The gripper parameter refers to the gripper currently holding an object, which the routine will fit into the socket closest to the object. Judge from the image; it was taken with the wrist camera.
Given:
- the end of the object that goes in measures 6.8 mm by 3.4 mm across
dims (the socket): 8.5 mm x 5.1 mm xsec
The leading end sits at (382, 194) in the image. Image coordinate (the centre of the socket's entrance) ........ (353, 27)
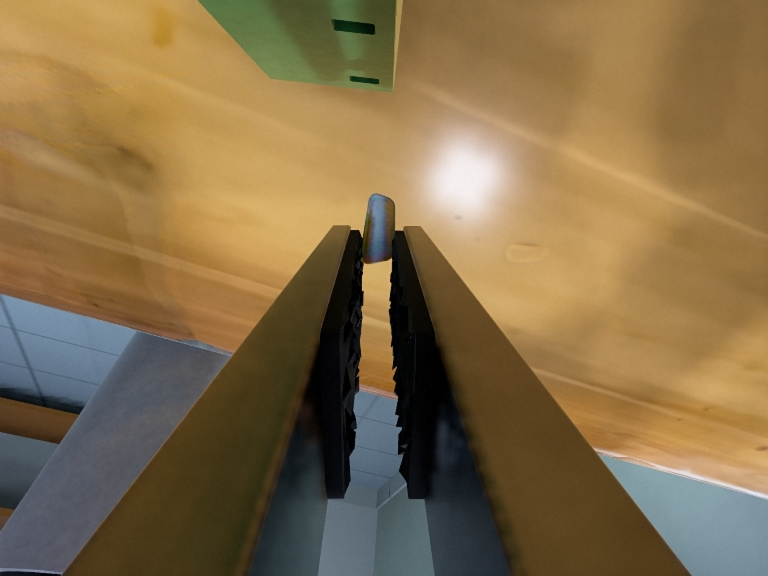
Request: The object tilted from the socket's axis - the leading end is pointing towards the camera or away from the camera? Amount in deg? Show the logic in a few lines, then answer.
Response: If it were straight, the object would be seen about 88° from end-on
It's seen about 82° from end-on
Its back end leans 88 - 82 = 6° towards the camera, so its leading end points away from the camera
Answer: Away, 6 deg
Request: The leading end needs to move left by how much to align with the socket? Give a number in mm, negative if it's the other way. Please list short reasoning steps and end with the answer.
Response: Leading end at (382, 194), socket at (353, 27)
Gap along the axis ≈ 31.4 mm
Pushed straight in, it lands at (398, 33)
Its miss has a component of 45.5 px right
Scale that way ≈ 5.05 px/mm
Offset = 45.5 / 5.05 = 9.0 mm
Answer: +9.0
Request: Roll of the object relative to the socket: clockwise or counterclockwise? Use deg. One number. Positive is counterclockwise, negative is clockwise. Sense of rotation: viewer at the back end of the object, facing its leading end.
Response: -8
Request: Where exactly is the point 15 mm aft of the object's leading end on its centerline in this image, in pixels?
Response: (374, 263)
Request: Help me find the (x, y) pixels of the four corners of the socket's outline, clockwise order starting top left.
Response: (330, 18), (374, 24), (375, 35), (334, 30)
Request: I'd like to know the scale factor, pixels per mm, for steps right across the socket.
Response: 5.1
